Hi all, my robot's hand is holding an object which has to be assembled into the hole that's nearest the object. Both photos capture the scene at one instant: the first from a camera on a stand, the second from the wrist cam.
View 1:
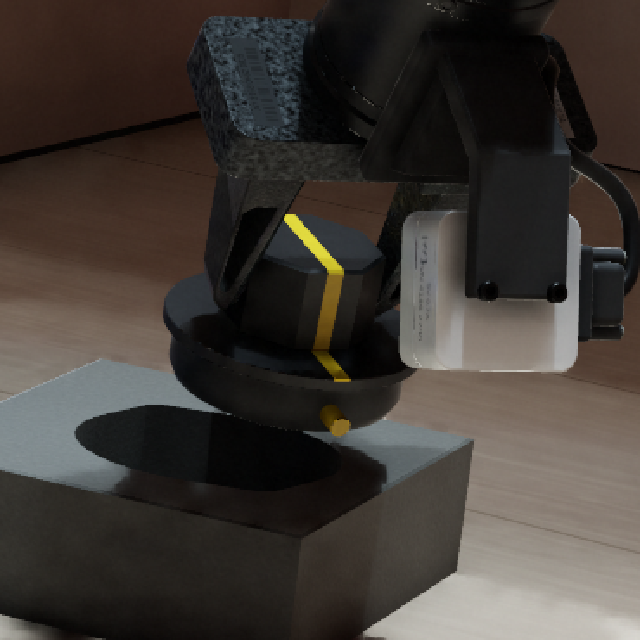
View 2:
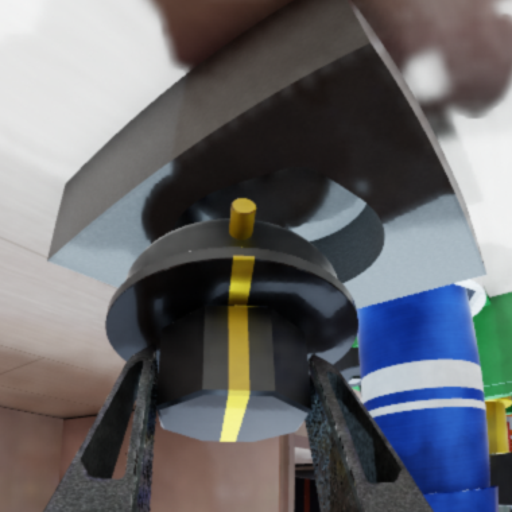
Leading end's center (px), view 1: x=282, y=383
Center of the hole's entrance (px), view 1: x=209, y=446
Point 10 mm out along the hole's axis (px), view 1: x=212, y=414
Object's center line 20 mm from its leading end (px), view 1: x=294, y=322
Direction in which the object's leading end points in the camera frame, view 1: [-0.16, 0.89, 0.44]
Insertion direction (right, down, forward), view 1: [-0.11, 0.95, 0.29]
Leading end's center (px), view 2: x=231, y=289
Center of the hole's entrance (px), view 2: x=278, y=249
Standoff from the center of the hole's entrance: 22 mm
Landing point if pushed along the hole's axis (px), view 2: x=231, y=236
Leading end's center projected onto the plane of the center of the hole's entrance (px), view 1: x=274, y=454

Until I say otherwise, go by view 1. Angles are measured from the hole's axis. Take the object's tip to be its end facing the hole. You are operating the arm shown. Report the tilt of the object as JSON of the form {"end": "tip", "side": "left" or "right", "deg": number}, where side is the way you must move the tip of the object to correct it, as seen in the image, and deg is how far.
{"end": "tip", "side": "right", "deg": 3.9}

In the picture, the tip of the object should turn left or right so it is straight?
right

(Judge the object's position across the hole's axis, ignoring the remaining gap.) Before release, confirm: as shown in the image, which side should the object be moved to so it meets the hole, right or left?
Left

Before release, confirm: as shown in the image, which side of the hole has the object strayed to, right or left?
Right

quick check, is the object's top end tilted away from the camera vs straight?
no

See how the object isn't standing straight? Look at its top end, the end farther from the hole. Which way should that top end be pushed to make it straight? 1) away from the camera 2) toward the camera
1

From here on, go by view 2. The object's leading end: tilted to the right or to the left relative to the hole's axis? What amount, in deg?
Left, 1.4 degrees
